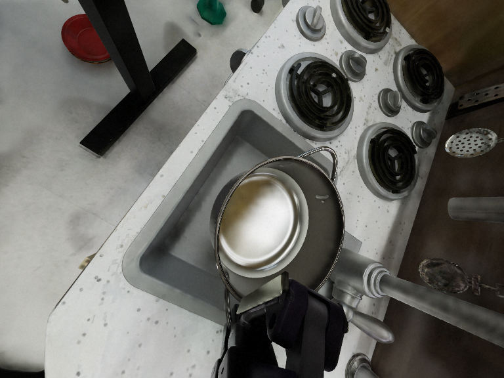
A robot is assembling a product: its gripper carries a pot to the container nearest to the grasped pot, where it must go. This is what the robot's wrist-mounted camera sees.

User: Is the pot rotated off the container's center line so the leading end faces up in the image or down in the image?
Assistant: up
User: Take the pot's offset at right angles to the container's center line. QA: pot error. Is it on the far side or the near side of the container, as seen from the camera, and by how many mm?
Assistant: Far side, 4.4 mm
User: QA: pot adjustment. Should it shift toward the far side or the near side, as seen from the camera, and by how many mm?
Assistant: Near side, 4.4 mm
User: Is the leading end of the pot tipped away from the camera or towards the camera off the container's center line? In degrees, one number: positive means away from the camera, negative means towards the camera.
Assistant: -7
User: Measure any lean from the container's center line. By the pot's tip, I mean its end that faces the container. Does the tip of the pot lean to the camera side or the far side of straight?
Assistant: It leans to the camera side, by 7°.
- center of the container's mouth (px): [252, 211]
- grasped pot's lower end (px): [259, 219]
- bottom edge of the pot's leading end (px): [250, 265]
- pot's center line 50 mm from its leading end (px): [283, 230]
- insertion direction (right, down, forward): [-0.31, 0.09, 0.95]
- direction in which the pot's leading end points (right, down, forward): [-0.40, -0.02, 0.91]
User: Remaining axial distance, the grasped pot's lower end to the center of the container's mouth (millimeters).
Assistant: Unclear at this size: roughly 4 to 27 mm. A closer look would settle it.
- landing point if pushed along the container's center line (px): [255, 218]
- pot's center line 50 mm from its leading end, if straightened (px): [278, 224]
